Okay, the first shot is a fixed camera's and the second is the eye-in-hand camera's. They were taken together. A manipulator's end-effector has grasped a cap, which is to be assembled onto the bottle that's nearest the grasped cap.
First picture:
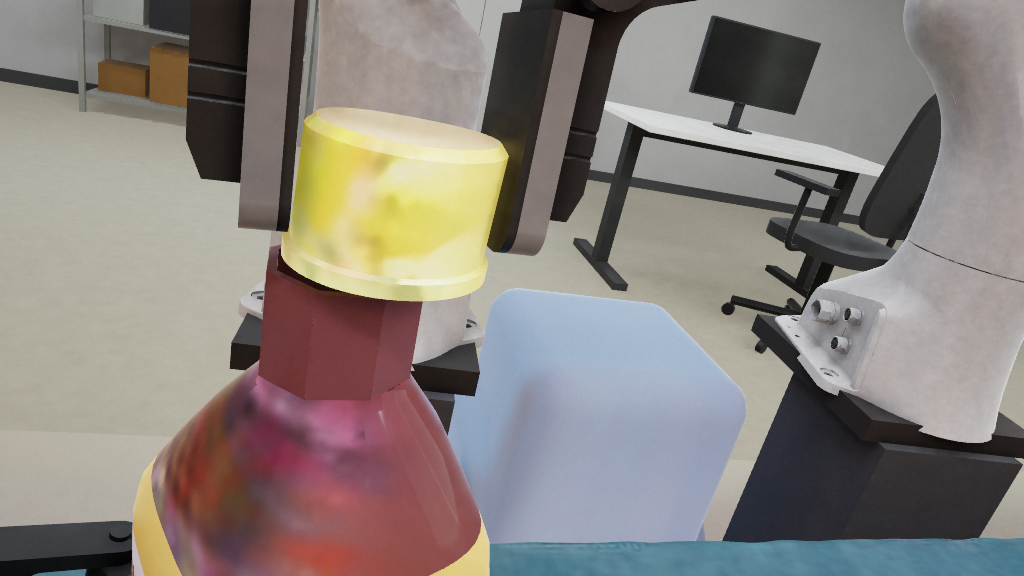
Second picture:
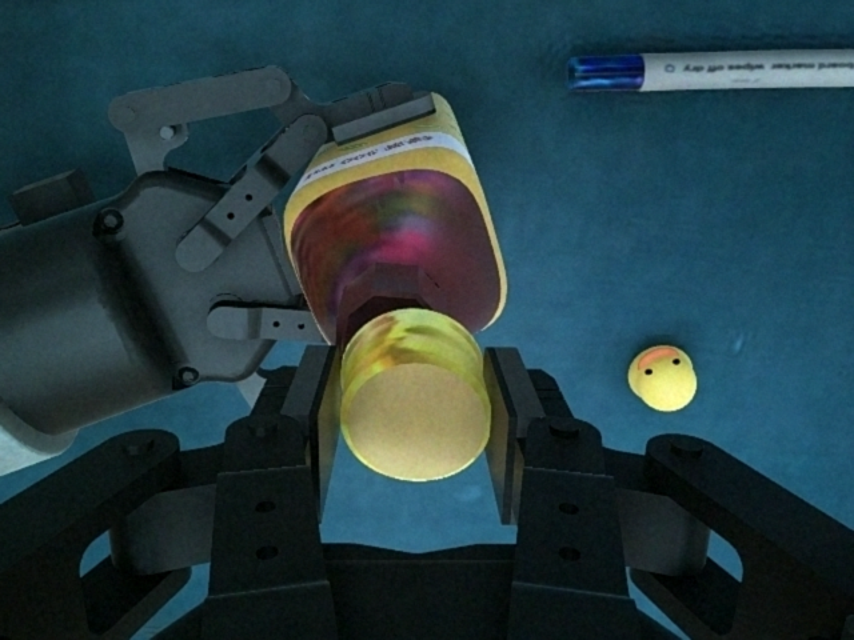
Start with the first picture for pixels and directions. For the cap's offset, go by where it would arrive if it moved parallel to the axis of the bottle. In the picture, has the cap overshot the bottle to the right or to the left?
It has overshot to the right.
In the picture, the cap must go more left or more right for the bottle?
More left
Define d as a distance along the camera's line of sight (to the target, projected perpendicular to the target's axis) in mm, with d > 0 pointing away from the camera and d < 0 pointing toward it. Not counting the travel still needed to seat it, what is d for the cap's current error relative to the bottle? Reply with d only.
-5.0
